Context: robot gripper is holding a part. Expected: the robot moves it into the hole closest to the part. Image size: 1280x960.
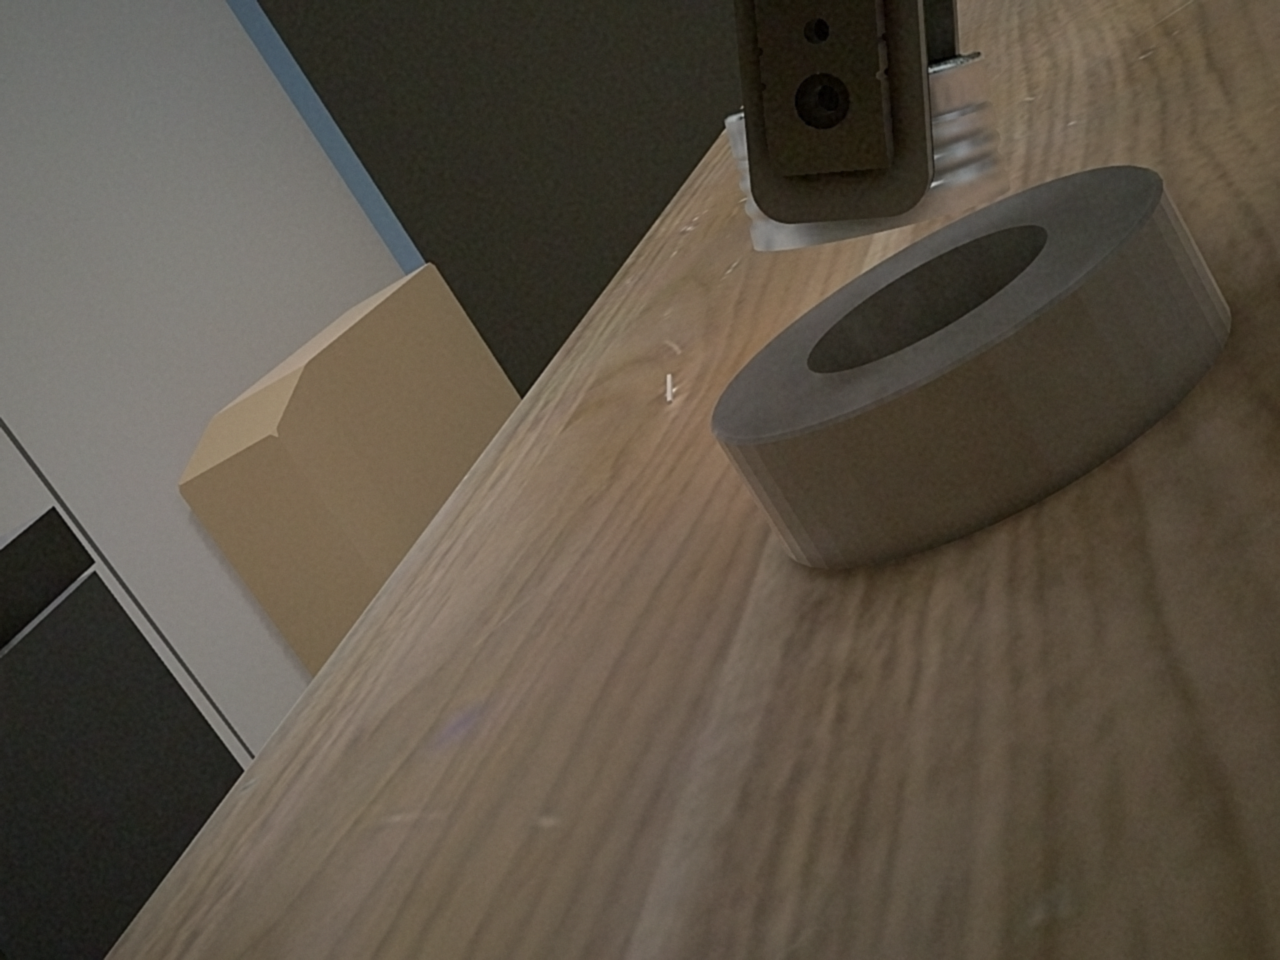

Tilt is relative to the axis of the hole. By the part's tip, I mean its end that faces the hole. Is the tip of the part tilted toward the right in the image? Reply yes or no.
no
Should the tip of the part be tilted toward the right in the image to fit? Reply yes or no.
yes
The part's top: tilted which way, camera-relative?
Away from the camera.
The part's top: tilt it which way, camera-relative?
Toward the camera.
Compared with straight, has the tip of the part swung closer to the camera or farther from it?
closer
